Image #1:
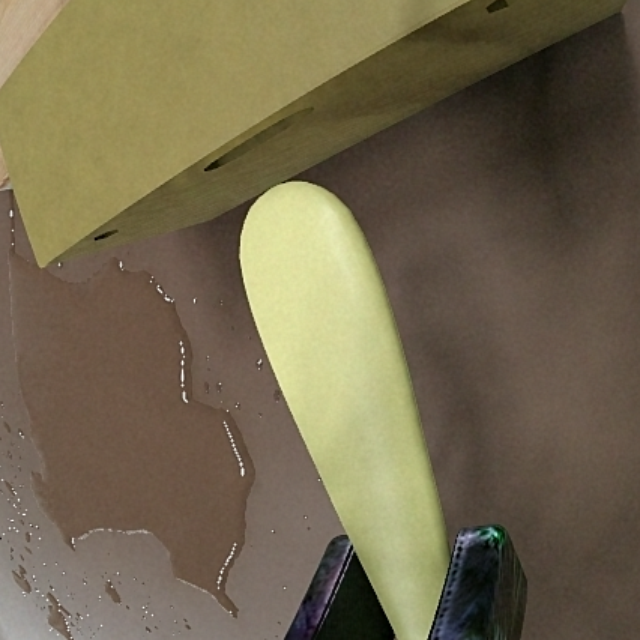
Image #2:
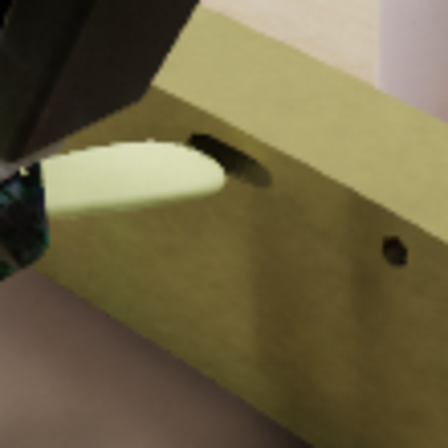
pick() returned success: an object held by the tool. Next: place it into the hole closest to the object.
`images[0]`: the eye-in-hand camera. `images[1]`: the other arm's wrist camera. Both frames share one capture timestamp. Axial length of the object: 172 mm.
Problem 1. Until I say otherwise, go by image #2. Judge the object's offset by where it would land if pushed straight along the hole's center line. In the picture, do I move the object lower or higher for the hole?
Move it lower in the picture.
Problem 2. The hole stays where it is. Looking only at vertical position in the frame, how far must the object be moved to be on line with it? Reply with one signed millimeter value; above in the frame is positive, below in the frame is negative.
-0.9 mm
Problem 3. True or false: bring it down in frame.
True
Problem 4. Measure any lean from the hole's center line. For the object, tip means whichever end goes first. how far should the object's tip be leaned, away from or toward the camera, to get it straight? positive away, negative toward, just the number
-6°
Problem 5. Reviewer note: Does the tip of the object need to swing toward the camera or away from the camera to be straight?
The tip needs to swing 6° toward the camera.
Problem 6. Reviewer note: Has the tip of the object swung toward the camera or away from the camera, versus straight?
The tip has swung 6° away from the camera.
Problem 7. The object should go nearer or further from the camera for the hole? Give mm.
Further, 2.6 mm.
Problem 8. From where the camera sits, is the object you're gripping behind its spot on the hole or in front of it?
In front
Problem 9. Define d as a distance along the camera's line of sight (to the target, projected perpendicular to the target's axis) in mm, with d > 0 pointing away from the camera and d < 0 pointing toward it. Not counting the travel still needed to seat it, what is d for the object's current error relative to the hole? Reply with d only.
-2.6
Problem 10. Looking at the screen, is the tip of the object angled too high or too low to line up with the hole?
Too low
